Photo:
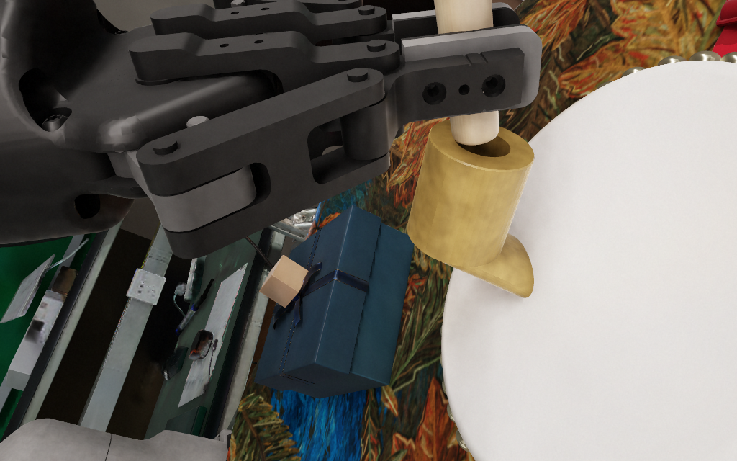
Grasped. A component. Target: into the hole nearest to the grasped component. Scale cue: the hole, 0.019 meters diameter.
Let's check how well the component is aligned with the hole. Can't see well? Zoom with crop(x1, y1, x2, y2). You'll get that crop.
crop(380, 0, 590, 210)
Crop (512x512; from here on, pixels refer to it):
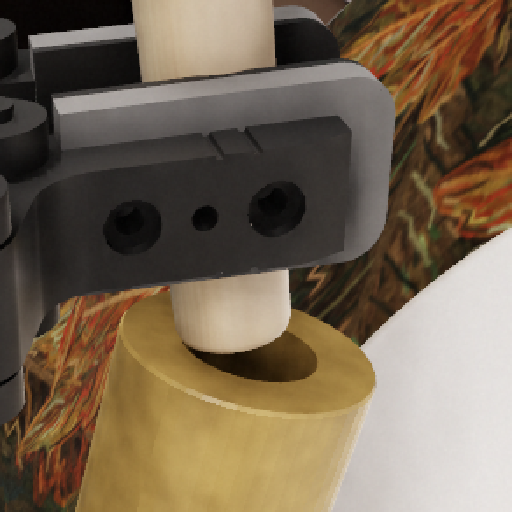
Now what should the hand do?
Swing the component's rear end 19° right and 8° farther from the camera, pivoting on its leading end. Shift the component 2.7 mm right and 3.1 mm farther from the camera. Then push it straight in.
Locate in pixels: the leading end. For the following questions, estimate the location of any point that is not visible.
(233, 328)
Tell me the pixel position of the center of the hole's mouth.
(248, 347)
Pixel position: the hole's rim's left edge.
(180, 329)
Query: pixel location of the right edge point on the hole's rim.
(318, 365)
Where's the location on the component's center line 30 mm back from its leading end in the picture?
(212, 109)
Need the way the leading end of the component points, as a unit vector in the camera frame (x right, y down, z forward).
[0.19, 0.77, 0.60]
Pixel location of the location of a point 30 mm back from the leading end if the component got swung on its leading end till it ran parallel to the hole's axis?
(297, 104)
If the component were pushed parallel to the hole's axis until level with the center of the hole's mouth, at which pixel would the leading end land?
(226, 351)
